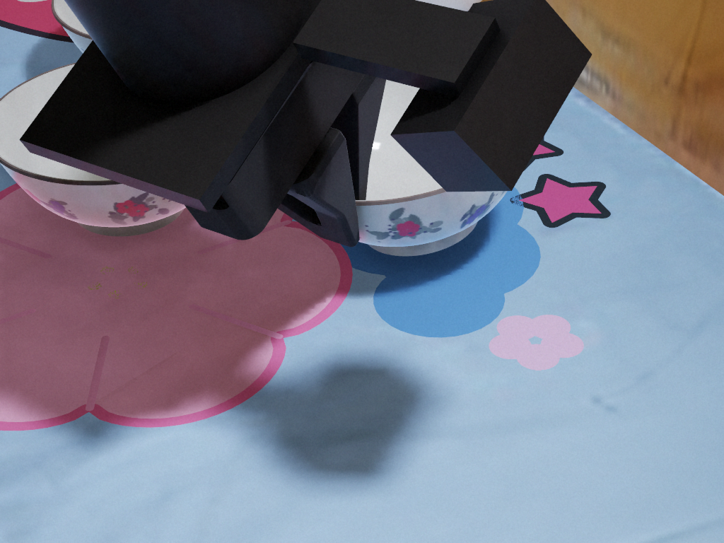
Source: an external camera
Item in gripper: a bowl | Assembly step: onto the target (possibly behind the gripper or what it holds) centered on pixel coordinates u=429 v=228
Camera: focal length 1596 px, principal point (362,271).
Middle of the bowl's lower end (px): (420,222)
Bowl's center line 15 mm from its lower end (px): (412,185)
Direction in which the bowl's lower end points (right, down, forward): [0.19, 0.82, 0.54]
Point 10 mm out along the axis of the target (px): (428,203)
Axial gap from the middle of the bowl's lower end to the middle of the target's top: 6.1 mm
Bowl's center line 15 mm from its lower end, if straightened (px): (420,184)
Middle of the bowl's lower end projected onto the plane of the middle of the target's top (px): (420,238)
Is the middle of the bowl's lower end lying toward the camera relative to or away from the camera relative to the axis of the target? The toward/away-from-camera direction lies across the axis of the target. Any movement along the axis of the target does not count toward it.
Toward
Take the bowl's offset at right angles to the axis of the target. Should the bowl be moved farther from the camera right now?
Yes
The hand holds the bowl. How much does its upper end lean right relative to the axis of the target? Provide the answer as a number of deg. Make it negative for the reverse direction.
-9.1
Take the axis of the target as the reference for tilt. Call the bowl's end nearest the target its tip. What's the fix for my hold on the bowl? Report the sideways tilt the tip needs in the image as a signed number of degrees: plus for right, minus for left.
-9.1°
